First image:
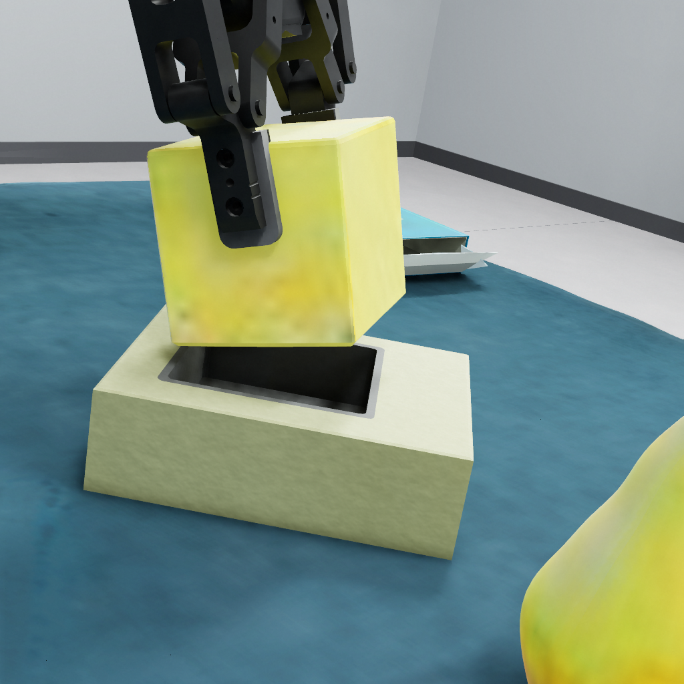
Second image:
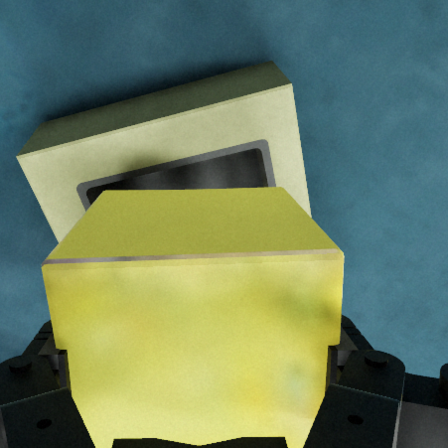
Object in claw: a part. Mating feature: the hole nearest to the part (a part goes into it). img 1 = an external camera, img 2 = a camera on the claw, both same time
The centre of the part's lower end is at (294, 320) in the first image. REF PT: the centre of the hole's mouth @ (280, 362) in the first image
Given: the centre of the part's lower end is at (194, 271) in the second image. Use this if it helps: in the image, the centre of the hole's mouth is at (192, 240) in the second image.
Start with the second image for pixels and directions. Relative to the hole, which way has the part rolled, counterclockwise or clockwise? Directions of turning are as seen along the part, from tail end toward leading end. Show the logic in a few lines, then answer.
Across its leading end, its midline runs from (108, 273) to (281, 268)
Matched to the hole, that would run from (111, 291) to (280, 250)
So it's rolled about 13° clockwise
So: Clockwise
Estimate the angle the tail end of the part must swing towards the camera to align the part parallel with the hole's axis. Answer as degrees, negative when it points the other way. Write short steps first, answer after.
If it were straight, the part would be seen about 38° from end-on
It's seen about 23° from end-on
Its tail end leans 38 - 23 = 15° towards the camera, so its leading end points away from the camera
So: -15
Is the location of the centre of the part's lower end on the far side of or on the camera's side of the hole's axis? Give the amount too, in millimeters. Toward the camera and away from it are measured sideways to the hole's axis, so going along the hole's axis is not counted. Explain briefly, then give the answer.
The second image: leading end at (194, 271), hole at (192, 240)
The first image: leading end at (294, 320), hole at (280, 362)
Let g be the gap along the axis, d the offset away from the second image's camera, and s the offset to the right in the second image
s ≈ -0.1 mm
In the second image it looks 12.6 mm out along the axis: 0.56 g + 0.83 d = 12.6
In the first image it looks 16.4 mm out along the axis: 0.94 g - 0.1 d + 0.34 s = 16.4
Solving: g = 17.8 mm, d = 3.2 mm
So: 3.2 mm to the far side
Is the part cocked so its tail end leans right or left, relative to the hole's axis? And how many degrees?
1 degree left
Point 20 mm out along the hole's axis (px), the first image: (287, 313)
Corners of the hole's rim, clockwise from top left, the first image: (208, 317), (378, 349), (365, 415), (166, 378)
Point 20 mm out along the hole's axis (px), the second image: (194, 268)
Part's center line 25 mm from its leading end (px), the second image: (195, 299)
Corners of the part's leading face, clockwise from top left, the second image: (100, 190), (283, 184), (280, 344), (114, 349)
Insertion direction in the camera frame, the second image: [-0.02, -0.50, 0.86]
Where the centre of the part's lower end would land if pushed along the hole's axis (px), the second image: (193, 246)
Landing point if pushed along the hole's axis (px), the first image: (287, 364)
